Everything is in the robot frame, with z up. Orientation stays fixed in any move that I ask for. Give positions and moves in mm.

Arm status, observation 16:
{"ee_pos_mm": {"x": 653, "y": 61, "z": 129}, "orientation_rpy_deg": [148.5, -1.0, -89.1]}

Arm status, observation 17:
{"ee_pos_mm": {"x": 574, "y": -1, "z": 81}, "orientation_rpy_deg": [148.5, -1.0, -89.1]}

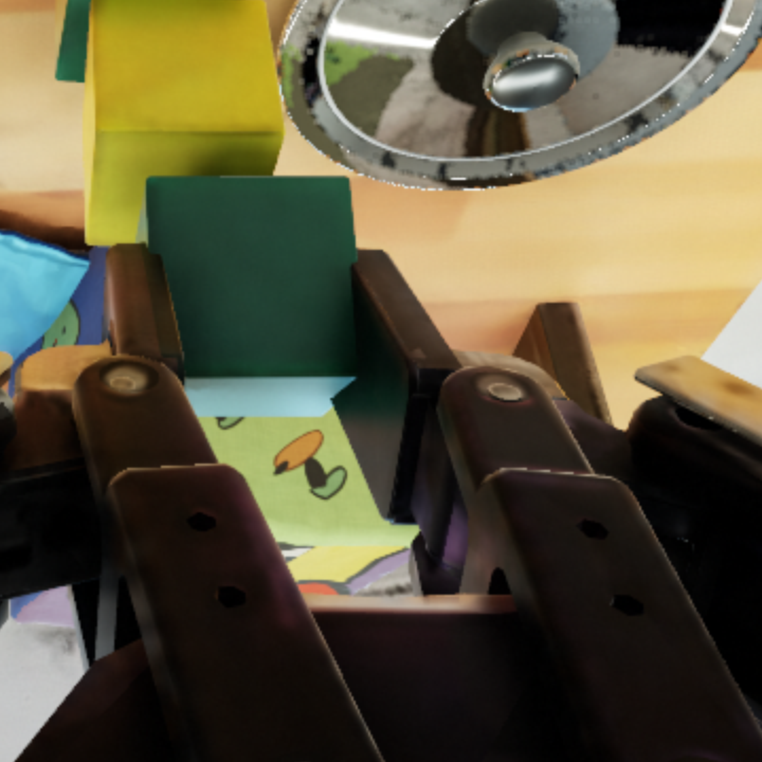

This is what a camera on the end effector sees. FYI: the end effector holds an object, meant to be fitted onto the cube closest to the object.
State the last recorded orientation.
[148.5, -1.0, -89.1]
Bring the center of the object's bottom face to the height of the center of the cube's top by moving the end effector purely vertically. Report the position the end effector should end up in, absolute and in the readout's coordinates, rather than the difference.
{"x": 574, "y": -1, "z": 75}
